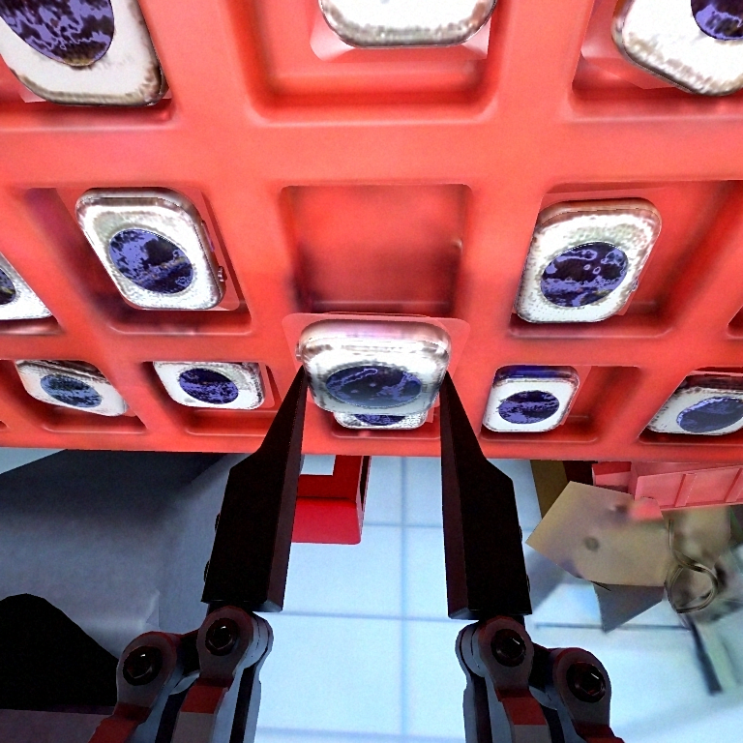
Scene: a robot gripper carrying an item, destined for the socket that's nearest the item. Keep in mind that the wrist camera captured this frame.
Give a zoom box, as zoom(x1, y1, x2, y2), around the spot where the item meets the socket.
zoom(130, 60, 550, 480)
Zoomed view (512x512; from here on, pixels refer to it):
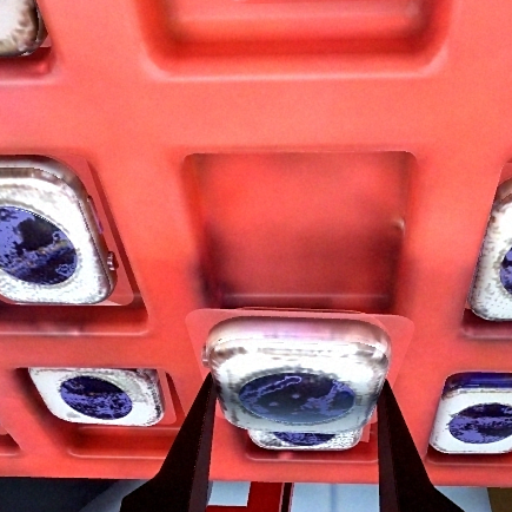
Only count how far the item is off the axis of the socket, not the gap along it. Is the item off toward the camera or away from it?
away
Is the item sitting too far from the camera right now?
Yes
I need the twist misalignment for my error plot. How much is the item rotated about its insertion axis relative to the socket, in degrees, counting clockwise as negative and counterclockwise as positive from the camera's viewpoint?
-4°
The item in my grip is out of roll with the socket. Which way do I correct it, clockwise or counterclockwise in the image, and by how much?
Counterclockwise, by 4°.
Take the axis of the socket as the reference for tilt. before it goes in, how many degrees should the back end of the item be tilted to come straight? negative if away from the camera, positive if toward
+11°
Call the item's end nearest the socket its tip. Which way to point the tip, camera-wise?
Away from the camera.
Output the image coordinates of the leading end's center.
x=298, y=361
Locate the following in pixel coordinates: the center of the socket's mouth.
x=301, y=257
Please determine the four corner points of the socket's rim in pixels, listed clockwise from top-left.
x=165, y=152, x=431, y=146, x=401, y=334, x=210, y=334
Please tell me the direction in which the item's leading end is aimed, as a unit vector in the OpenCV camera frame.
[0.03, -0.88, 0.47]
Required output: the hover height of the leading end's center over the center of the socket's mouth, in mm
30.9 mm
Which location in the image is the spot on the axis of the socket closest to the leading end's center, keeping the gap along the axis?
x=296, y=344
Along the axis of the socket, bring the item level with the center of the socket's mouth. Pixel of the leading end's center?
x=303, y=274
